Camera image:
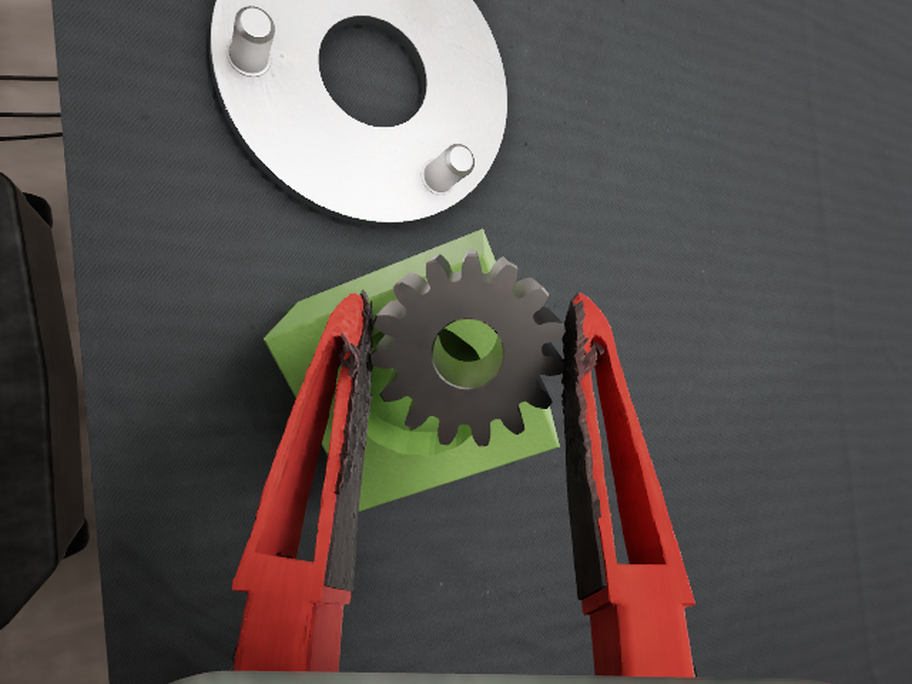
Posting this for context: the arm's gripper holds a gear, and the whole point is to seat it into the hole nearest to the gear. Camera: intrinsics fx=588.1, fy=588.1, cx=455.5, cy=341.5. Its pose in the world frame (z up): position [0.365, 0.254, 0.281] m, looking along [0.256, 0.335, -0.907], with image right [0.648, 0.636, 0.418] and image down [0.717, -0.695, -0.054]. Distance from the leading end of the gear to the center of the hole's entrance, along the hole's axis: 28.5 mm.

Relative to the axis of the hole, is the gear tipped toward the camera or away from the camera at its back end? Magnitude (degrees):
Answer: 10 degrees toward
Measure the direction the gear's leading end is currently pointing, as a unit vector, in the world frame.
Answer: [0.13, 0.48, -0.87]
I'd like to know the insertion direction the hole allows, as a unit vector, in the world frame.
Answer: [0.00, 0.58, -0.81]
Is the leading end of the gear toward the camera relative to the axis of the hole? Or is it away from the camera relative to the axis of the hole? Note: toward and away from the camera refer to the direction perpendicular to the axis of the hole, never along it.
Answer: Toward
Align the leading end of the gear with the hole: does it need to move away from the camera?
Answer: Yes
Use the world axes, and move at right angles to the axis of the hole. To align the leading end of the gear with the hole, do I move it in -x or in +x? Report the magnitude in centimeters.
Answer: 1.3 cm +x
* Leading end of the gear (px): (468, 332)
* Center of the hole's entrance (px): (417, 392)
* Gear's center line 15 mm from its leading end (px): (467, 344)
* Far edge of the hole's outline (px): (409, 455)
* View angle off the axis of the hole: 27 degrees
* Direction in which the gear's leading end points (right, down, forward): [0.02, -0.19, 0.98]
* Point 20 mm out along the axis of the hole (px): (410, 422)
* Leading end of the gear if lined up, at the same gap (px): (407, 438)
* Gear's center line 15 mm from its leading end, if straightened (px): (467, 355)
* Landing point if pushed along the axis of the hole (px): (469, 299)
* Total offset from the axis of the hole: 3.5 cm
